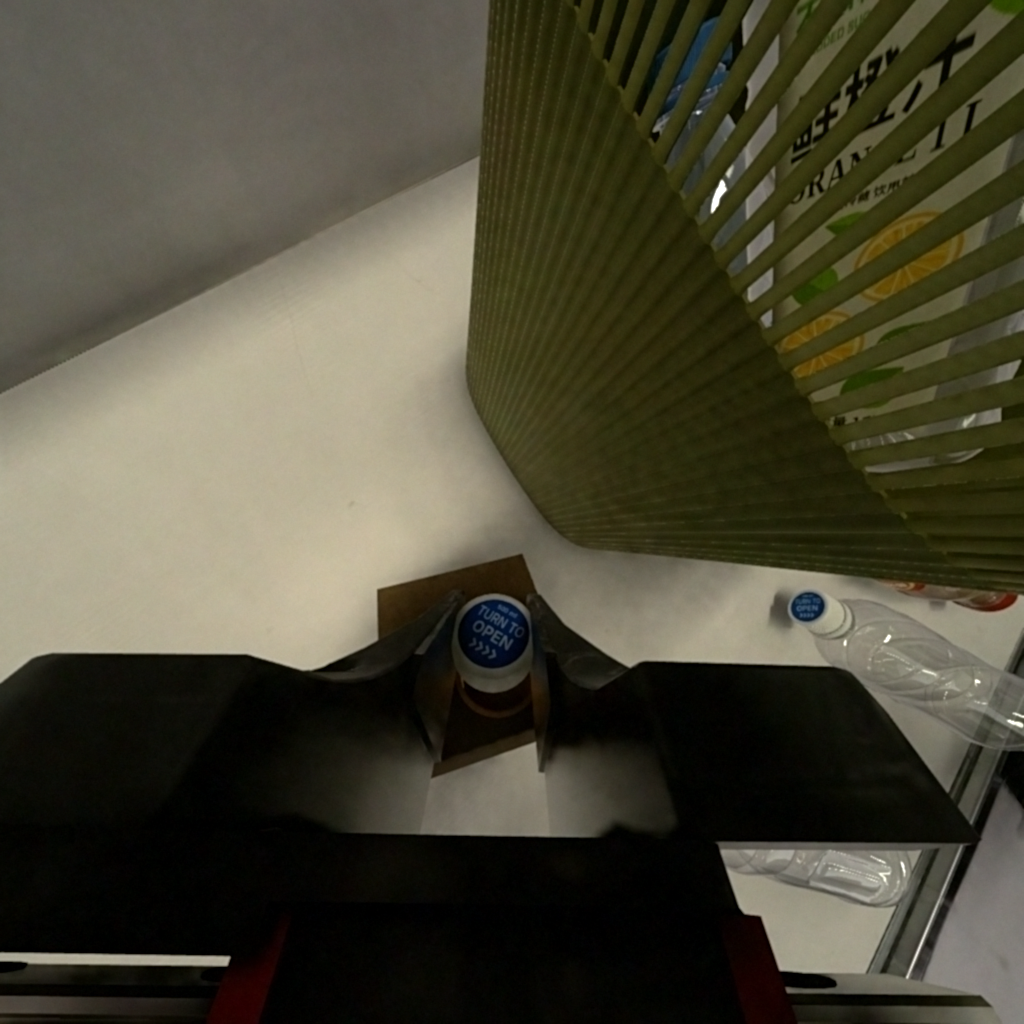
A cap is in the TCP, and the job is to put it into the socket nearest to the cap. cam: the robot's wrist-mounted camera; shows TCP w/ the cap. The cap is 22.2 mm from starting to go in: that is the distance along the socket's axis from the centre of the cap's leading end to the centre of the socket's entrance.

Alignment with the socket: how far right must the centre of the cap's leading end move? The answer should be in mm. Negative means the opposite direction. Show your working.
Leading end at (494, 648), socket at (498, 668)
Gap along the axis ≈ 22.2 mm
Pushed straight in, it lands at (497, 669)
Its miss has a component of 1.6 px left
Scale that way ≈ 2.37 px/mm
Offset = 1.6 / 2.37 = 0.7 mm
Answer: 0.7

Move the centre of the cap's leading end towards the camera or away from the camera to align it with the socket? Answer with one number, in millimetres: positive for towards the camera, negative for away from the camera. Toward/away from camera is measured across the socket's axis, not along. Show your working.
Leading end at (494, 648), socket at (498, 668)
Gap along the axis ≈ 22.2 mm
Pushed straight in, it lands at (497, 669)
Its miss has a component of 0.8 px towards the camera
Scale that way ≈ 2.43 px/mm
Offset = 0.8 / 2.43 = 0.3 mm
Answer: -0.3
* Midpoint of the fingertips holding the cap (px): (496, 589)
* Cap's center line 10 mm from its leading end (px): (493, 637)
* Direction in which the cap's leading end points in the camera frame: [-0.03, 0.69, 0.72]
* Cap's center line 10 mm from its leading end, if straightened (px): (492, 637)
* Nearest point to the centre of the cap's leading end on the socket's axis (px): (495, 647)
